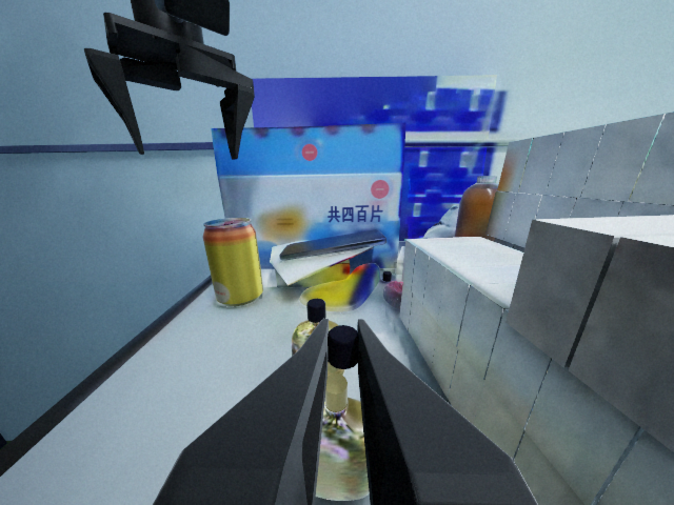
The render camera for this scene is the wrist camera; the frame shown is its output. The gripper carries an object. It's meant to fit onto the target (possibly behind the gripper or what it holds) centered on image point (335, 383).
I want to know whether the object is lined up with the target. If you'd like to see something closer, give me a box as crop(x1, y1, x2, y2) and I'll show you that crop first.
crop(290, 310, 400, 420)
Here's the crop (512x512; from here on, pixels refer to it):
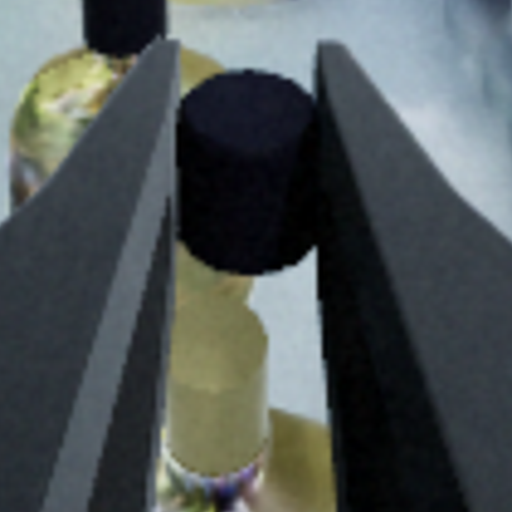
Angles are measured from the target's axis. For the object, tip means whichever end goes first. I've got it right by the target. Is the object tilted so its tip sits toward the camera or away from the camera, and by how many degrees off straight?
Tip toward the camera, 4.5°
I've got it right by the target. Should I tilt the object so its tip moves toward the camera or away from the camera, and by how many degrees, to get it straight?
Tip away from the camera, 4.5°
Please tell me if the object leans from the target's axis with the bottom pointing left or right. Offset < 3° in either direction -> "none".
none
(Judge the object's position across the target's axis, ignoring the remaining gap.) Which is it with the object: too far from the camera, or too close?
Too far from the camera, 2.4 mm.
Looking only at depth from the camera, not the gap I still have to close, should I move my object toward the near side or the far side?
Toward the near side.
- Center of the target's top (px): [213, 341]
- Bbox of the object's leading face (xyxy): [175, 177, 321, 281]
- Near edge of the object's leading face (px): [251, 281]
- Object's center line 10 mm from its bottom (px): [249, 140]
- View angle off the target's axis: 41.4°
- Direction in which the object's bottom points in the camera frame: [0.00, 0.97, 0.24]
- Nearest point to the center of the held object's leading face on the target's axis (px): [210, 245]
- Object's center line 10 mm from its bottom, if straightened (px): [247, 146]
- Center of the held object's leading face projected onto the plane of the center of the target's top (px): [249, 320]
